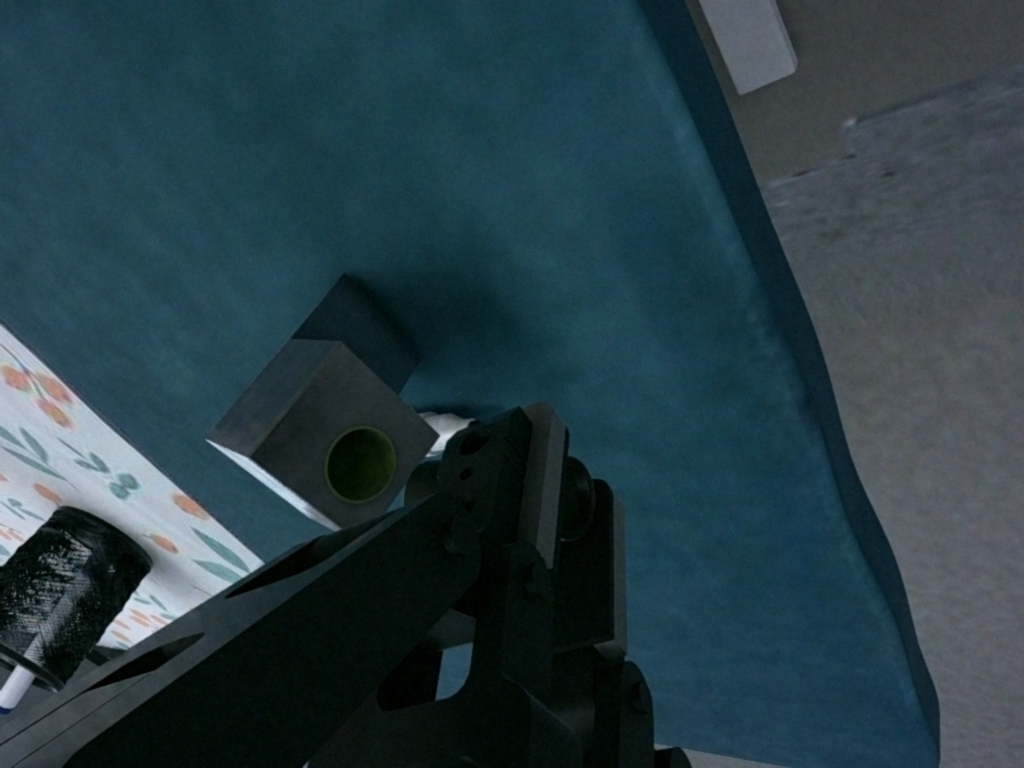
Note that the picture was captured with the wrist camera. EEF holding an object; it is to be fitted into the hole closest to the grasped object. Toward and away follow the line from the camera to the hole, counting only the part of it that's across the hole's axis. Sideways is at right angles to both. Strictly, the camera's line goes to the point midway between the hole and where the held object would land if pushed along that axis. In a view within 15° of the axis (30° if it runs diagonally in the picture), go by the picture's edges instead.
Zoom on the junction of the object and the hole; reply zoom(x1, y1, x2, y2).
zoom(250, 290, 590, 630)
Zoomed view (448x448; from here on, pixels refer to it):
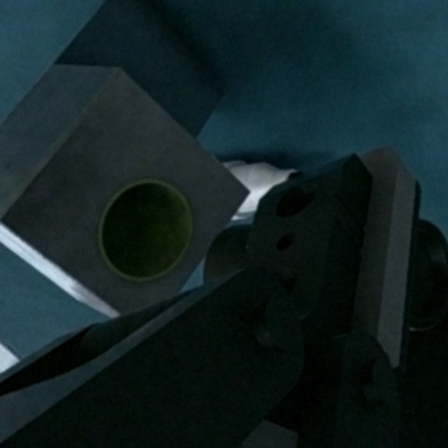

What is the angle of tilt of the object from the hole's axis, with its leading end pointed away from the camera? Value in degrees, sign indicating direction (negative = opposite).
-6

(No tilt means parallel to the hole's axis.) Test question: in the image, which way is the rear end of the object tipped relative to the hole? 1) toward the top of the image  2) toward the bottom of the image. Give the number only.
1
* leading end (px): (240, 274)
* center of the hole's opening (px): (146, 230)
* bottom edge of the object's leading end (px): (230, 325)
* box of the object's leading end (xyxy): [201, 224, 276, 326]
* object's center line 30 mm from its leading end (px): (374, 273)
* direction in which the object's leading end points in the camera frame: [-0.75, 0.11, 0.66]
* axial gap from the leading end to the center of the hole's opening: 0.0361 m
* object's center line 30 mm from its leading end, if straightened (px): (349, 314)
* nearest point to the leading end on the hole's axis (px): (242, 262)
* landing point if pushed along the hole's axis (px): (145, 240)
